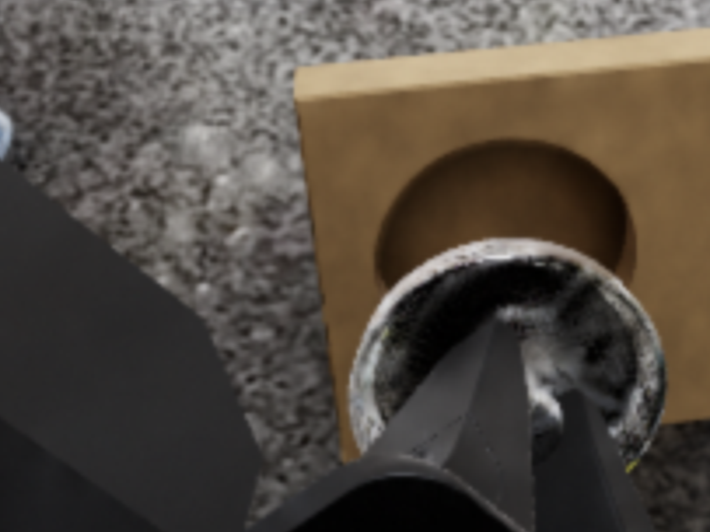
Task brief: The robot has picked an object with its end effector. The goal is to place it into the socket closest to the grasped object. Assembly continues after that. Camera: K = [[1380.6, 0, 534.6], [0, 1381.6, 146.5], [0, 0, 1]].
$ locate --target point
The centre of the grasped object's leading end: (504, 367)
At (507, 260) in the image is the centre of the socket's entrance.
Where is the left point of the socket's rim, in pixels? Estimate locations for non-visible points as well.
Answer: (377, 289)

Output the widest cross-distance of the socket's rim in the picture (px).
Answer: 264

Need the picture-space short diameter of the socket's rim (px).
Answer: 233

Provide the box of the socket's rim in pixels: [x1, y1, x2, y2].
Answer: [374, 138, 636, 374]

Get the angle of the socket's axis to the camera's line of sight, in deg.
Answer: 28

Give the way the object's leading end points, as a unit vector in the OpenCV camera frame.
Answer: [-0.13, -0.39, 0.91]

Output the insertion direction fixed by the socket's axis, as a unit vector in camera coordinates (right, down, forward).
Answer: [-0.13, -0.38, 0.91]

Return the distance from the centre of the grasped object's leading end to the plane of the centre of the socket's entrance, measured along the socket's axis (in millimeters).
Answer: 44.8

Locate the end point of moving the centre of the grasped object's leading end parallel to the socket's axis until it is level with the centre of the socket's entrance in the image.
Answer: (476, 231)

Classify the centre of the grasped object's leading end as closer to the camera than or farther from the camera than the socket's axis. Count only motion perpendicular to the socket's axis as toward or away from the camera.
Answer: Closer

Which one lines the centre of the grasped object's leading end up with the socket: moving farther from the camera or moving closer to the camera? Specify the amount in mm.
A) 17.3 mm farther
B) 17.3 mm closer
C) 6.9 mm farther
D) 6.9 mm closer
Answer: C
